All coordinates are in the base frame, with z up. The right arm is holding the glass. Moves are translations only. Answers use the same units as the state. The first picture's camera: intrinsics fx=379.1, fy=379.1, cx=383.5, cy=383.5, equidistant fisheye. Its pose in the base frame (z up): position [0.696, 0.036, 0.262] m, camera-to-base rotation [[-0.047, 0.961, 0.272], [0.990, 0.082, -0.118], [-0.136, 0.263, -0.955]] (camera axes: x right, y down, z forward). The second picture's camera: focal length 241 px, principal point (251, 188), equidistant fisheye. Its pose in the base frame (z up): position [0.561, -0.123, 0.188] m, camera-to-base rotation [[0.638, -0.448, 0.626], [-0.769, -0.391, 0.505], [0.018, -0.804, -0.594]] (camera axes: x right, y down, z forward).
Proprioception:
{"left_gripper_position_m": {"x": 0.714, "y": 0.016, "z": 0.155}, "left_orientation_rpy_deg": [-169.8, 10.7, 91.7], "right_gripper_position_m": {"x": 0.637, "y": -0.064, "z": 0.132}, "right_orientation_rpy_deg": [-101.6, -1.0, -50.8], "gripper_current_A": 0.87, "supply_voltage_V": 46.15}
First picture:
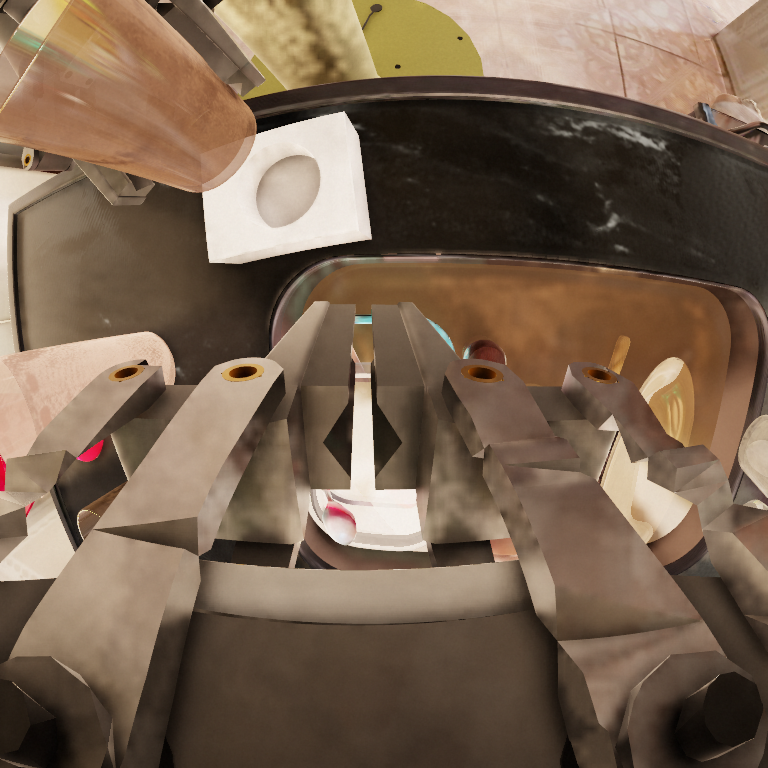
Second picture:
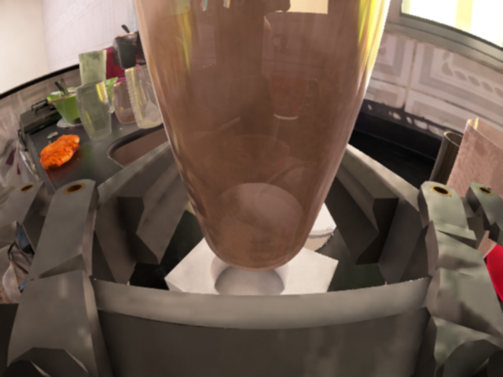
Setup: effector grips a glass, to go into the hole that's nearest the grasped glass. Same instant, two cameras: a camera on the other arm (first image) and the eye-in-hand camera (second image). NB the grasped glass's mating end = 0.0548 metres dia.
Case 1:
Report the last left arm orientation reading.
[-169.8, 10.7, 91.7]
